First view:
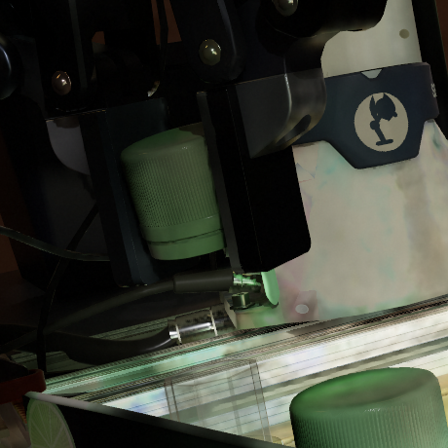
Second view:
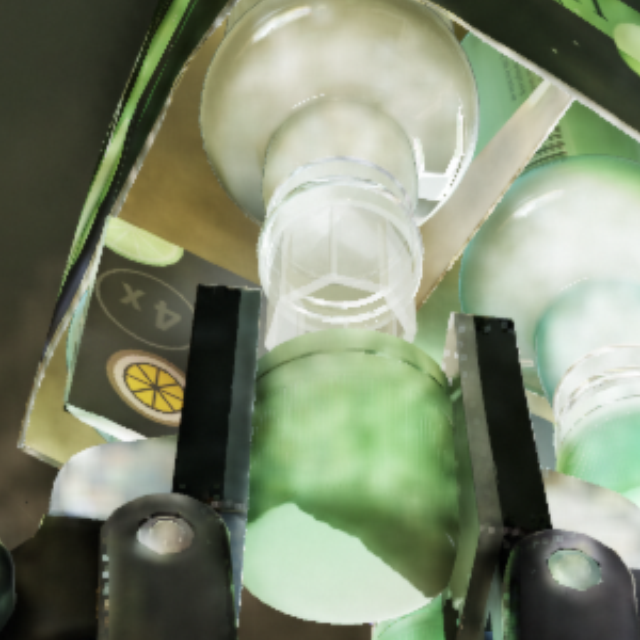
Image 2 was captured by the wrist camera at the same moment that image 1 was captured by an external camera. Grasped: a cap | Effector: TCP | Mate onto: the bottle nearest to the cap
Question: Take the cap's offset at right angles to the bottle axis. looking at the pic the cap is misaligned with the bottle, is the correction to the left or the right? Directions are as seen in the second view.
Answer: to the left
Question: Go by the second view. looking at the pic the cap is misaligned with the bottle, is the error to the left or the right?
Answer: to the right
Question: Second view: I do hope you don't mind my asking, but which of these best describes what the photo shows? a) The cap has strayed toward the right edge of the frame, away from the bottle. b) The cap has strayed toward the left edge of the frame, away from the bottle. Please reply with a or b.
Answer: a
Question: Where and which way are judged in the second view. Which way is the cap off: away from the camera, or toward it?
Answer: toward
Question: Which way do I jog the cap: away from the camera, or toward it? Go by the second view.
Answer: away
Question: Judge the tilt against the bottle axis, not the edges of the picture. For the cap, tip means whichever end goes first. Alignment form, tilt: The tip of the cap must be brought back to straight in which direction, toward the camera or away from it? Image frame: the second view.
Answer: The tip must be brought back 10.4° away from the camera.
